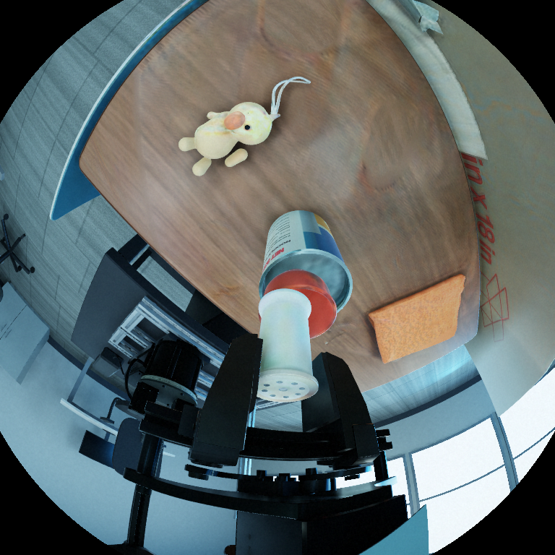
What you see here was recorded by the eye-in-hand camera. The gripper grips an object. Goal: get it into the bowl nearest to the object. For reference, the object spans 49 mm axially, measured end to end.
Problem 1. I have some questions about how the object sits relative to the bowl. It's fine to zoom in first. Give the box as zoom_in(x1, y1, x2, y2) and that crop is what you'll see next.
zoom_in(190, 240, 430, 480)
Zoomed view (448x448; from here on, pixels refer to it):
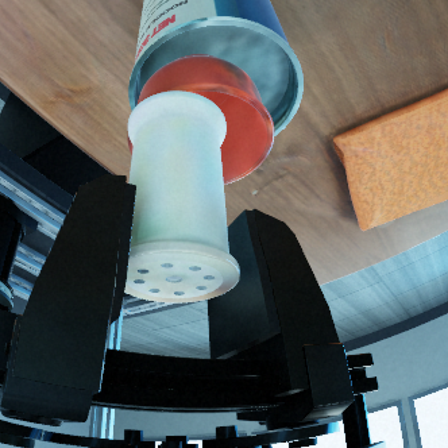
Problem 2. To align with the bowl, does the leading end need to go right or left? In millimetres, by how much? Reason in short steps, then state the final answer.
Leading end at (177, 128), bowl at (201, 144)
Gap along the axis ≈ 1.8 mm
Pushed straight in, it lands at (177, 124)
Its miss has a component of 23.8 px left
Scale that way ≈ 3.23 px/mm
Offset = 23.8 / 3.23 = 7.4 mm
So: 7.4 mm right
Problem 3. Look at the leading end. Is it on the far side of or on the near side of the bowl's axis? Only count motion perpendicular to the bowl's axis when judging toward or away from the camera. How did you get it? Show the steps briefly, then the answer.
Leading end at (177, 128), bowl at (201, 144)
Gap along the axis ≈ 1.8 mm
Pushed straight in, it lands at (177, 124)
Its miss has a component of 21.3 px to the near side
Scale that way ≈ 2.28 px/mm
Offset = 21.3 / 2.28 = 9.3 mm
So: Near side
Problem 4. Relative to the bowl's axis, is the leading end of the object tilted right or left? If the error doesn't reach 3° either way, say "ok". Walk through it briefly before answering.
Leading end at (177, 128)
30 mm back along its center line: (175, 212)
If it were straight, that would be at (176, 211)
The difference has a component of 1.2 px left
At about 4.04 px/mm, that's 1.2 / 4.04 = 0.3 mm
Its rear end leans asin(0.3 / 30) = 1° that way, so its leading end points right
So: ok
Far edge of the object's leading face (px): (178, 160)
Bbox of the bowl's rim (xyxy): [134, 92, 268, 185]
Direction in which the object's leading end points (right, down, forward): [0.04, -0.60, 0.80]
